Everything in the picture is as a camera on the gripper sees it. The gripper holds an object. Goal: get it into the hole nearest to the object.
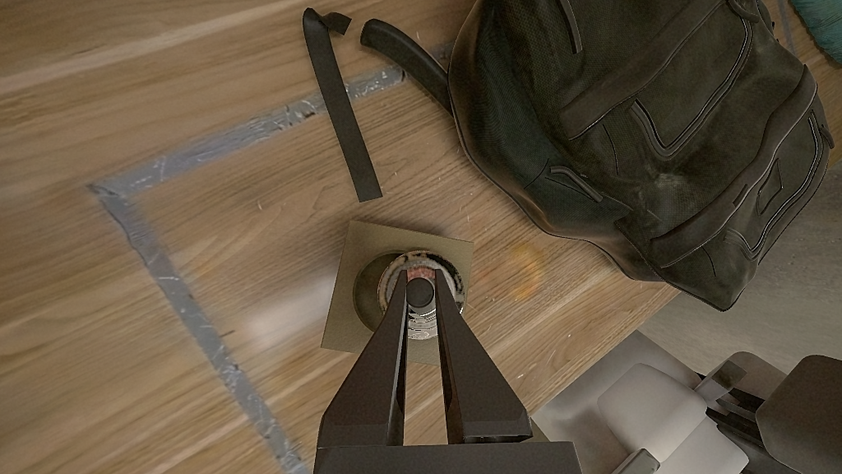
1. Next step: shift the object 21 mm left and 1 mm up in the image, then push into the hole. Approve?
Not yet. Swing the object's rear end 7° right, pivoting on its leading end. Then make that move, and slide it straight in.
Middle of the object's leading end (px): (421,293)
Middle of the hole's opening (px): (396,292)
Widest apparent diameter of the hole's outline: 89 px
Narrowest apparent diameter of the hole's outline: 86 px
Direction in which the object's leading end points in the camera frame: [0.01, 0.19, 0.98]
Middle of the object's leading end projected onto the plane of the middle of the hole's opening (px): (420,293)
